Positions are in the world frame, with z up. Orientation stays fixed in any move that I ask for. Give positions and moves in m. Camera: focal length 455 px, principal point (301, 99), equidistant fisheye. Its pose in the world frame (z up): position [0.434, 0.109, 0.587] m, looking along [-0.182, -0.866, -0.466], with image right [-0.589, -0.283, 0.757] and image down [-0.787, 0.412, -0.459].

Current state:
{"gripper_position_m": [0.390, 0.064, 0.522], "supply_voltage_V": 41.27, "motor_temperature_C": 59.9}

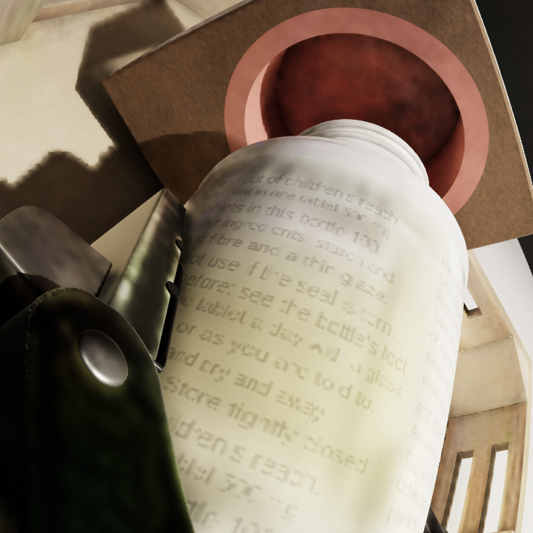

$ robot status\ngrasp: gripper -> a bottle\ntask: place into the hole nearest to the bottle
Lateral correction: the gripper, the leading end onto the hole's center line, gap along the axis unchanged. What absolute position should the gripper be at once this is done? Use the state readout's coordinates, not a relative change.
[0.396, 0.064, 0.523]
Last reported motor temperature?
59.9 C
